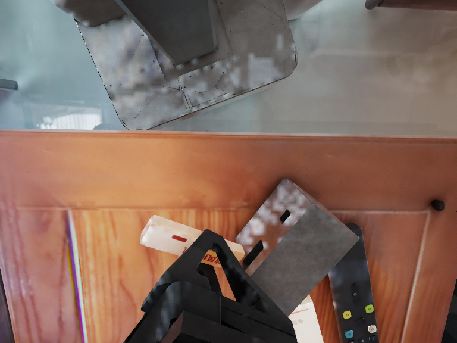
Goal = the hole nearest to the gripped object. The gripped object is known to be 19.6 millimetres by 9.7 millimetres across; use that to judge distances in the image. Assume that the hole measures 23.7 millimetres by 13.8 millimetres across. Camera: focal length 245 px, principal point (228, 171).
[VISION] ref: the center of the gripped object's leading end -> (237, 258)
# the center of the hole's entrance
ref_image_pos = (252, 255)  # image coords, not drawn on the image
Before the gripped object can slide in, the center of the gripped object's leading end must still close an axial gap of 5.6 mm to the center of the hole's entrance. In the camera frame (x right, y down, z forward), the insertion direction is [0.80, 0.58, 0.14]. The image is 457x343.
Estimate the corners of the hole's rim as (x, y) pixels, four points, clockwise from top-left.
(261, 238), (263, 248), (243, 272), (242, 261)

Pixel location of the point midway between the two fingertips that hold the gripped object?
(207, 245)

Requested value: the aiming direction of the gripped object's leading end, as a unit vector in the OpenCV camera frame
[0.83, 0.40, 0.39]

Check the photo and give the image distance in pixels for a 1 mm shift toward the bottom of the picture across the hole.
1.4

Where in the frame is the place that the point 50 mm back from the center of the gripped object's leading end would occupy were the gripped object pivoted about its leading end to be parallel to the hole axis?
(183, 221)

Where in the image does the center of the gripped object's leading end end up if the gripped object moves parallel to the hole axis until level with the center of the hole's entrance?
(243, 262)

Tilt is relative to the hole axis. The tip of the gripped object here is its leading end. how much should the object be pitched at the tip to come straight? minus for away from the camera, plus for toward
+13°

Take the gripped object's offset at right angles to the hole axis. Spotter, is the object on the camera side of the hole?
No

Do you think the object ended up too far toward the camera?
No

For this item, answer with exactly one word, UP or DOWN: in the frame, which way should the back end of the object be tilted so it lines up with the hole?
UP

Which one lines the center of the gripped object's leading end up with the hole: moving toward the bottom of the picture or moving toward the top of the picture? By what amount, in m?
Up, 0.008 m

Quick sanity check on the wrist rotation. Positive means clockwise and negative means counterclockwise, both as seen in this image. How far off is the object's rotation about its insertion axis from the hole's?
9°

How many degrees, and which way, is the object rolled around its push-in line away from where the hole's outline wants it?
9° clockwise.
